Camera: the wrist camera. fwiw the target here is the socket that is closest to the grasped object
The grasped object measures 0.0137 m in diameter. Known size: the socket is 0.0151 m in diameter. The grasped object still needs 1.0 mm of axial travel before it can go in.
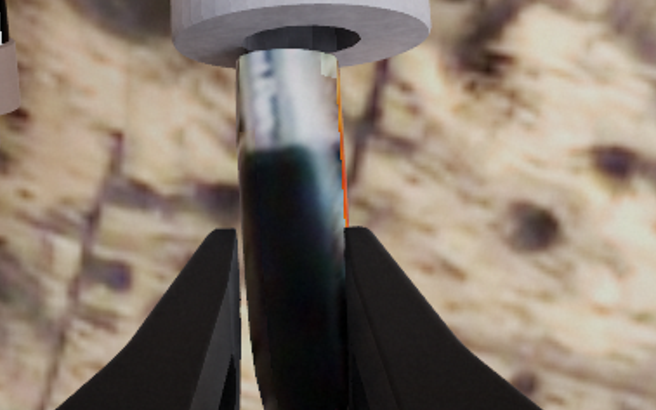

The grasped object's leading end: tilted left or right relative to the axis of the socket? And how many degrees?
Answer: 0°

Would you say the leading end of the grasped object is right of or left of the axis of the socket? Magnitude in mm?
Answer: 1.9 mm left

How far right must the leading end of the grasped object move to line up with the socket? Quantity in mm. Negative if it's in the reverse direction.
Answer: 1.9

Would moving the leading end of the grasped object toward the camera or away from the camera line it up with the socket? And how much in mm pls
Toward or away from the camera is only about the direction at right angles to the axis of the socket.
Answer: 4.8 mm toward

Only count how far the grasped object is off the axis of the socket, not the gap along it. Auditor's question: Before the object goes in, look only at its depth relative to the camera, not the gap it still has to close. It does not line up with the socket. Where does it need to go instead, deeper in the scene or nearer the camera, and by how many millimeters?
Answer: Nearer the camera, 4.8 mm
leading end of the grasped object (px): (286, 59)
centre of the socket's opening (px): (301, 41)
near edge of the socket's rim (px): (300, 25)
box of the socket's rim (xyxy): [241, 25, 359, 56]
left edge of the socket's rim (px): (241, 44)
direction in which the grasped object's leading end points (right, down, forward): [-0.03, -0.97, 0.25]
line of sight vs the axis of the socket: 75°
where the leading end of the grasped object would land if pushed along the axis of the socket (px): (286, 52)
